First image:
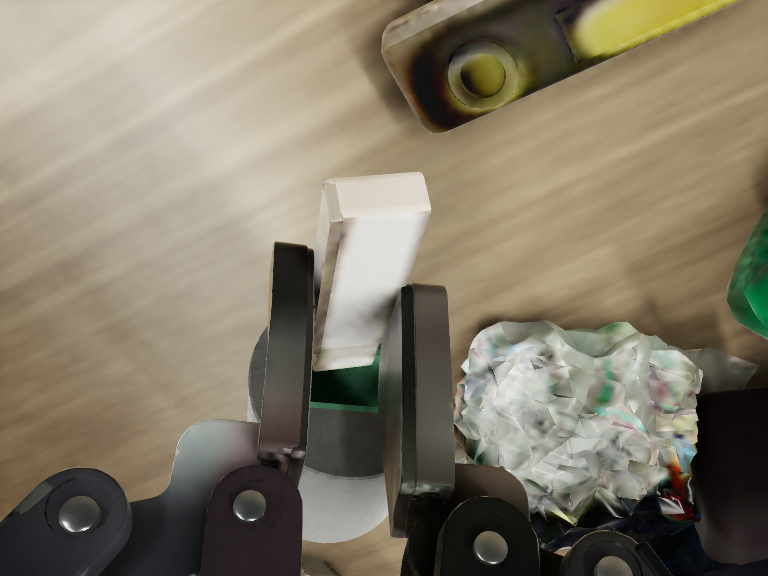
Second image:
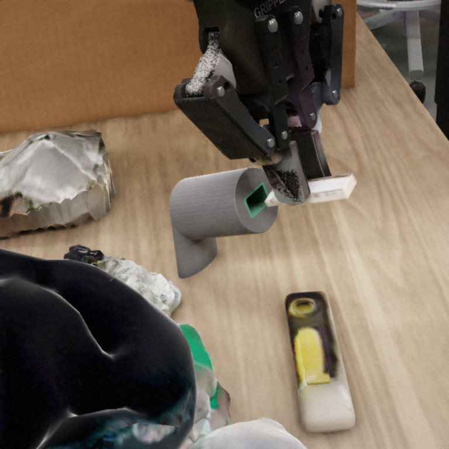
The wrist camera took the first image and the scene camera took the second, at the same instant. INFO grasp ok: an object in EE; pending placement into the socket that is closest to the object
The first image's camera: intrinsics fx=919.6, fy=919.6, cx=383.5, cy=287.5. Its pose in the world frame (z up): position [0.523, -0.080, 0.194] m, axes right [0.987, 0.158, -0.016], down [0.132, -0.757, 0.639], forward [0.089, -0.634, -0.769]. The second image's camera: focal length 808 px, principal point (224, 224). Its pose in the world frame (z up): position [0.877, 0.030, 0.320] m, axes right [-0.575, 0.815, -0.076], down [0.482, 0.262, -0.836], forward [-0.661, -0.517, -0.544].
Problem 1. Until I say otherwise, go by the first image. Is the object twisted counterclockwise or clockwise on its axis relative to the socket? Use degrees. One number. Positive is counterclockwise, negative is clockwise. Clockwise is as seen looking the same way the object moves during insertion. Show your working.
Across its leading end, its midline runs from (312, 361) to (370, 354)
Matched to the socket, that would run from (312, 354) to (371, 361)
So it's rolled about 15° counterclockwise
So: 15
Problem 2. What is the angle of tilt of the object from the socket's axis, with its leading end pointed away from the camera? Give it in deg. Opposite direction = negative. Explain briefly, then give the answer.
Leading end at (341, 358)
50 mm back along its center line: (372, 224)
If it were straight, that would be at (376, 222)
The difference has a component of 2.9 px towards the camera
At about 5.93 px/mm, that's 2.9 / 5.93 = 0.5 mm
Its tail end leans asin(0.5 / 50) = 1° that way, so its leading end points away from the camera
So: 1
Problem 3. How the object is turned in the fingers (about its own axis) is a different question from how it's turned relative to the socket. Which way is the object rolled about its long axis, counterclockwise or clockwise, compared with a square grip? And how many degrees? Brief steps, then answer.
Across its leading end, its midline runs from (312, 361) to (370, 354)
Square in the fingers, that would run from (311, 355) to (371, 360)
So it's rolled about 12° counterclockwise
So: Counterclockwise, 12 deg
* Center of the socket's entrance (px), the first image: (351, 378)
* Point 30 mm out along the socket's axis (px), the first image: (370, 313)
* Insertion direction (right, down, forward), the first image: [-0.14, 0.46, 0.88]
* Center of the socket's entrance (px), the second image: (257, 200)
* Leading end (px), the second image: (269, 198)
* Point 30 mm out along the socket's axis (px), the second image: (296, 195)
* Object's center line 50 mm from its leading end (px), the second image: (338, 188)
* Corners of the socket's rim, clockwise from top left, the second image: (245, 198), (262, 184), (269, 201), (252, 215)
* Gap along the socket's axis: 7.5 mm
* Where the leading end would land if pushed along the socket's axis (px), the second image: (260, 199)
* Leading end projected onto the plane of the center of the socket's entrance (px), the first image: (337, 372)
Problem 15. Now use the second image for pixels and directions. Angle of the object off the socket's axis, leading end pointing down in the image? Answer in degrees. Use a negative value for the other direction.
1
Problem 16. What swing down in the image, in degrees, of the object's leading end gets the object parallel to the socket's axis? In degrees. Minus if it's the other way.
-1
